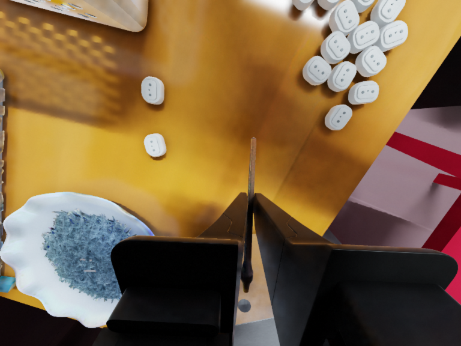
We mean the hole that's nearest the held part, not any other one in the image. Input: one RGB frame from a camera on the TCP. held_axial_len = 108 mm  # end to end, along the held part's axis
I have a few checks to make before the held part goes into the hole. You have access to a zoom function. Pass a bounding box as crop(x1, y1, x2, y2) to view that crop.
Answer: crop(180, 240, 280, 340)
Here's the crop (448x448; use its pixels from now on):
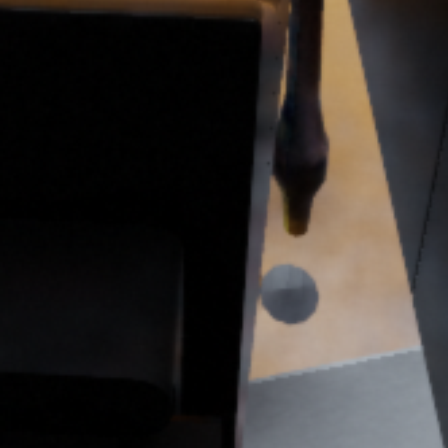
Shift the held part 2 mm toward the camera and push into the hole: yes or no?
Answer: No. Tilt the held part's back end 4° toward the camera, pivoting on its leading end. Then make that move, and push it straight in.
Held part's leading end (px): [295, 225]
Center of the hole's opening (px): [289, 293]
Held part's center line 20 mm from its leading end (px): [301, 116]
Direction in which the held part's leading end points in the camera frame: [-0.03, 0.98, 0.20]
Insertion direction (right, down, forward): [-0.03, 0.96, 0.28]
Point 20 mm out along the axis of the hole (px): [296, 196]
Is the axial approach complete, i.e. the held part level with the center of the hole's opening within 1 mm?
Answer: No
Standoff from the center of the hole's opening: 12 mm
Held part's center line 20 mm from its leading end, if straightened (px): [303, 124]
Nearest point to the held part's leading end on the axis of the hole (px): [293, 238]
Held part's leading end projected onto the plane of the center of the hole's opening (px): [291, 279]
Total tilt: 5°
